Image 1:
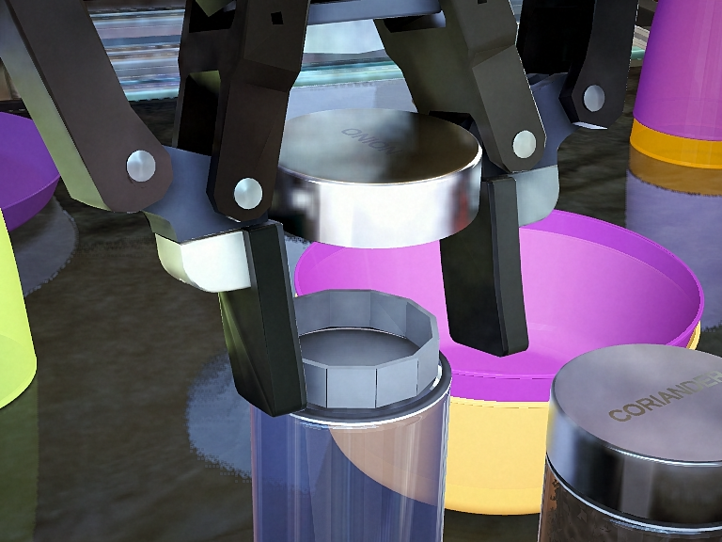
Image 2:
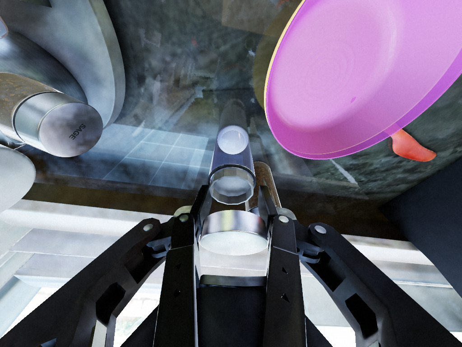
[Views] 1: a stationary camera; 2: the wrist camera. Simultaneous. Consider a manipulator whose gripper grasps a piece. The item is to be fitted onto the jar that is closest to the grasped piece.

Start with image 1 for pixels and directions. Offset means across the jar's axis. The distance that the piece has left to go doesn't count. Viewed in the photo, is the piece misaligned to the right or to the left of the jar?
Right

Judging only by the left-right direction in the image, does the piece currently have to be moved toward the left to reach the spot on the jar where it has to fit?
Yes

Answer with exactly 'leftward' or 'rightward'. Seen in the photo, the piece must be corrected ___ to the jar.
leftward

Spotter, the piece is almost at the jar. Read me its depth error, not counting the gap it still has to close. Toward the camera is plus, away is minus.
+1.6 mm

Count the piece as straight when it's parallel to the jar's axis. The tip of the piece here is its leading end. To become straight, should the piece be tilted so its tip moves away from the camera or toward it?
It should be tilted so its tip moves toward the camera.
